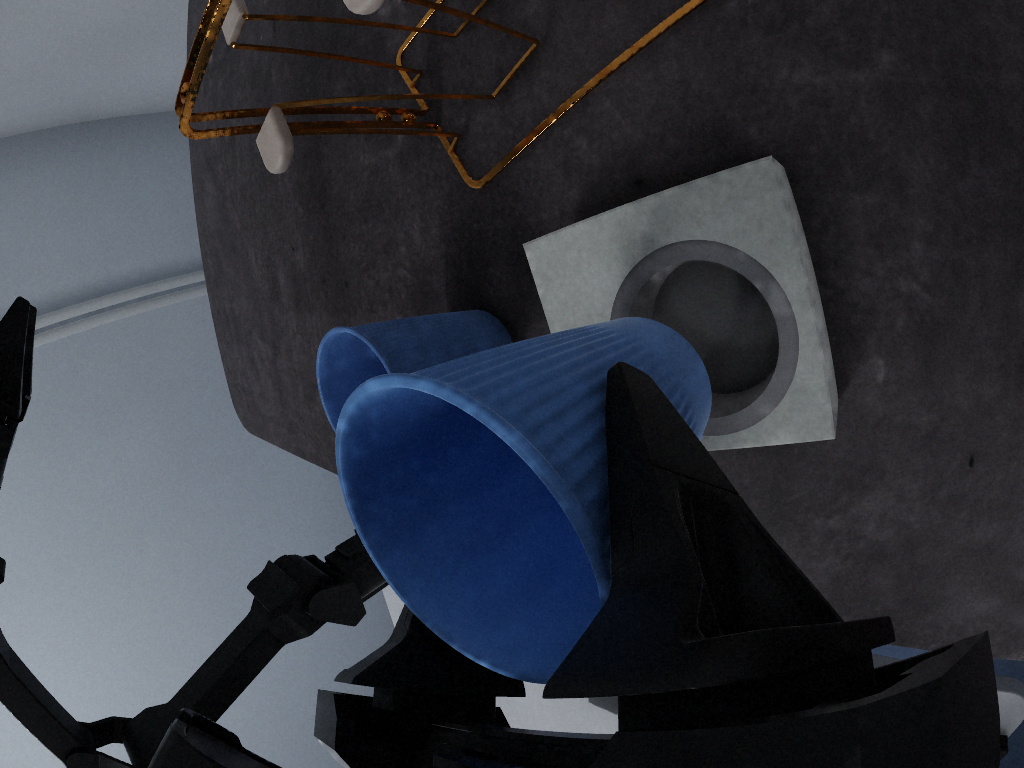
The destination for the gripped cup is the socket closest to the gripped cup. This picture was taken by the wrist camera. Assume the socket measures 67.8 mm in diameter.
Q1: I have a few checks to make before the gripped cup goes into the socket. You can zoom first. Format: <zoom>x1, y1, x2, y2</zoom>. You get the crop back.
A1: <zoom>340, 80, 890, 630</zoom>
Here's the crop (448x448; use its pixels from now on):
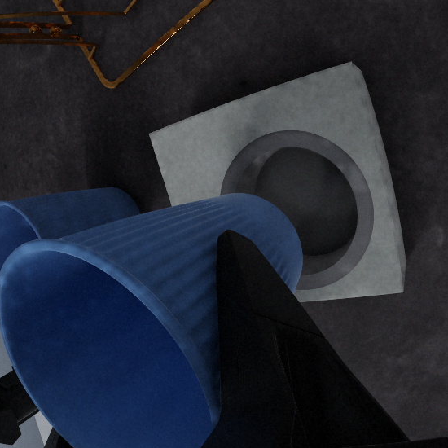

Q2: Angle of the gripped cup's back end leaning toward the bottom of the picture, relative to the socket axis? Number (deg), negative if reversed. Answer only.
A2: 1.6

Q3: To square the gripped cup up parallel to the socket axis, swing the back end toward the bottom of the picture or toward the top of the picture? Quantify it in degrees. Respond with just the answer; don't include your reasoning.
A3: Up, 1.6°

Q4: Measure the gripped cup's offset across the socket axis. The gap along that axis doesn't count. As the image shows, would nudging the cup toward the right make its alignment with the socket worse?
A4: No

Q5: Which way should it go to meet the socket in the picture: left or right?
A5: Right

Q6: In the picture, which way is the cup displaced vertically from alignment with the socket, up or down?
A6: Down
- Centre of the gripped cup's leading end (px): (245, 252)
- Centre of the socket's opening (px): (292, 213)
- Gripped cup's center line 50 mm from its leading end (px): (193, 297)
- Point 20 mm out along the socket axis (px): (281, 223)
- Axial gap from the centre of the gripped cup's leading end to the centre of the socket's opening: 27.2 mm
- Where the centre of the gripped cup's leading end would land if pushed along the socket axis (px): (264, 235)
